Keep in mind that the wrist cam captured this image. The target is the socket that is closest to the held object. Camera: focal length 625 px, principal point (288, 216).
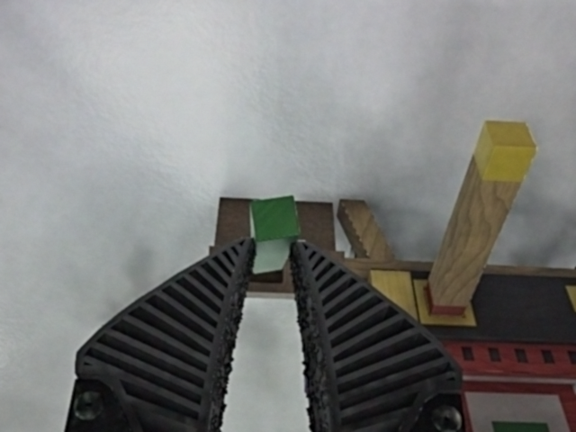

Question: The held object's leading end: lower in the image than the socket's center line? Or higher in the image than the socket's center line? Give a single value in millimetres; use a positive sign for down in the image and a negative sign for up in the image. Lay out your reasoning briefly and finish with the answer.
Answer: Leading end at (267, 267), socket at (265, 272)
Gap along the axis ≈ 31.3 mm
Pushed straight in, it lands at (265, 278)
Its miss has a component of 5.8 px down in the image
Scale that way ≈ 2.56 px/mm
Offset = 5.8 / 2.56 = 2.3 mm
Answer: 2.3
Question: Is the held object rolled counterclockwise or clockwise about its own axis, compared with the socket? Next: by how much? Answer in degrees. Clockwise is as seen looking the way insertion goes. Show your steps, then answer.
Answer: Across its leading end, its midline runs from (252, 269) to (281, 265)
Matched to the socket, that would run from (252, 266) to (282, 267)
So it's rolled about 11° counterclockwise
Answer: Counterclockwise, 11°
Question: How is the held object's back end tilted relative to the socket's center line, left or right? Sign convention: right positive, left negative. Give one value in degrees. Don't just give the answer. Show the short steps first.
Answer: Leading end at (267, 267)
50 mm back along its center line: (271, 239)
If it were straight, that would be at (271, 240)
The difference has a component of 0.3 px left
At about 3.82 px/mm, that's 0.3 / 3.82 = 0.1 mm
Its back end leans asin(0.1 / 50) = 0° that way
Answer: 0
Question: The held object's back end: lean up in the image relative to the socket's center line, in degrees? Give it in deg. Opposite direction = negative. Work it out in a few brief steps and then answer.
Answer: Leading end at (267, 267)
50 mm back along its center line: (271, 239)
If it were straight, that would be at (271, 240)
The difference has a component of 0.7 px up in the image
At about 3.75 px/mm, that's 0.7 / 3.75 = 0.2 mm
Its back end leans asin(0.2 / 50) = 0° that way
Answer: 0
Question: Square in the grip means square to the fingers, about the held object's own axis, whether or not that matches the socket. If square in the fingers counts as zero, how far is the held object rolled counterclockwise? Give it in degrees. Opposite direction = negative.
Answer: 12
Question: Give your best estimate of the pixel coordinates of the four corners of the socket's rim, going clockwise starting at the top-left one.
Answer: (248, 261), (284, 262), (283, 283), (247, 282)
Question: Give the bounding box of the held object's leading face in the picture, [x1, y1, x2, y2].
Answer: [252, 260, 282, 273]
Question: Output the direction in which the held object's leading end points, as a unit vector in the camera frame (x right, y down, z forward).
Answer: [-0.05, 0.22, 0.97]
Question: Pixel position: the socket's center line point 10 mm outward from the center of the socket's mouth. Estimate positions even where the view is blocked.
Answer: (266, 269)
